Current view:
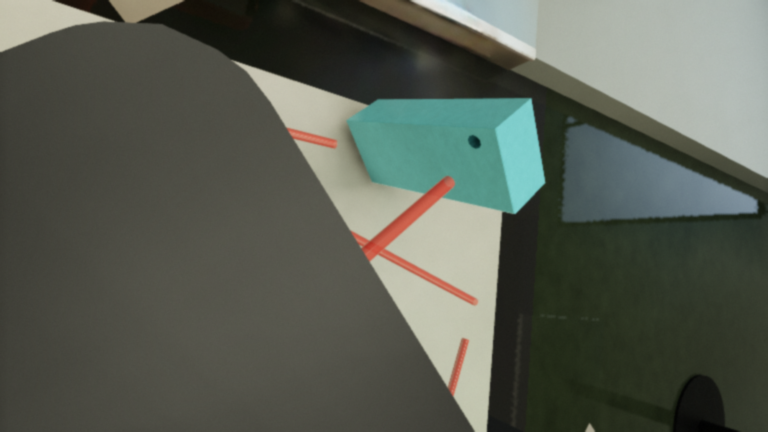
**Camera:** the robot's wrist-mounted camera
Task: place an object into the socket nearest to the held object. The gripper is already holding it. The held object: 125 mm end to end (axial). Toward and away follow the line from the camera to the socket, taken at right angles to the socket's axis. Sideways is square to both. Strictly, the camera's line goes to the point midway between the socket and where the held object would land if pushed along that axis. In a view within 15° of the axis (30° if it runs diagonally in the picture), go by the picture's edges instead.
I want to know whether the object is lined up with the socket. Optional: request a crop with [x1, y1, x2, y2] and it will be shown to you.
[360, 80, 530, 250]
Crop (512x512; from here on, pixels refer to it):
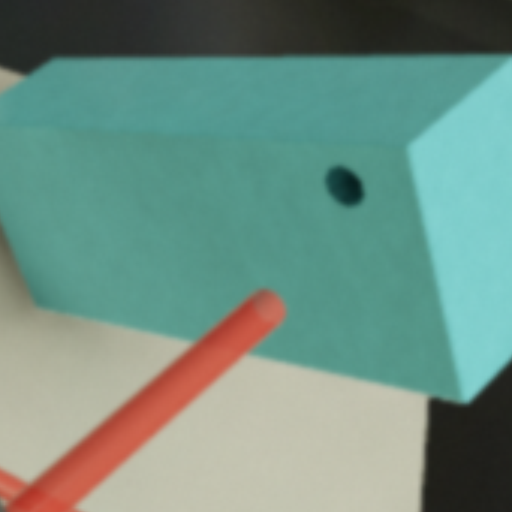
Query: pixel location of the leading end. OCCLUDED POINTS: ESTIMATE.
(269, 306)
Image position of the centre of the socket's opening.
(344, 186)
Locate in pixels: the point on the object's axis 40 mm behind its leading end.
(77, 472)
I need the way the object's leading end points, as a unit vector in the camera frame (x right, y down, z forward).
[0.65, -0.54, 0.53]
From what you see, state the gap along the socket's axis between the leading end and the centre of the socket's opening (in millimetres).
27 mm
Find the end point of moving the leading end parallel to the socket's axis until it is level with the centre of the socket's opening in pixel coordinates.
(383, 206)
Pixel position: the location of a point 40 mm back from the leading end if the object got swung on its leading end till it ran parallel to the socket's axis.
(67, 482)
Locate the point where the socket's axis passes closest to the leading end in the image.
(229, 283)
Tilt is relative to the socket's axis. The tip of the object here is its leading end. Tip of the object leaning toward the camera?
No
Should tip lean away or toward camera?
toward
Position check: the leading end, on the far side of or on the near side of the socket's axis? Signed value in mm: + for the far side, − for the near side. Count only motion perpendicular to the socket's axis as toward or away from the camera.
-3
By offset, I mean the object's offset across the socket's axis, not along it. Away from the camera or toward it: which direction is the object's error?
Toward the camera.
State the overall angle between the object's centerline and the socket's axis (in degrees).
5 deg
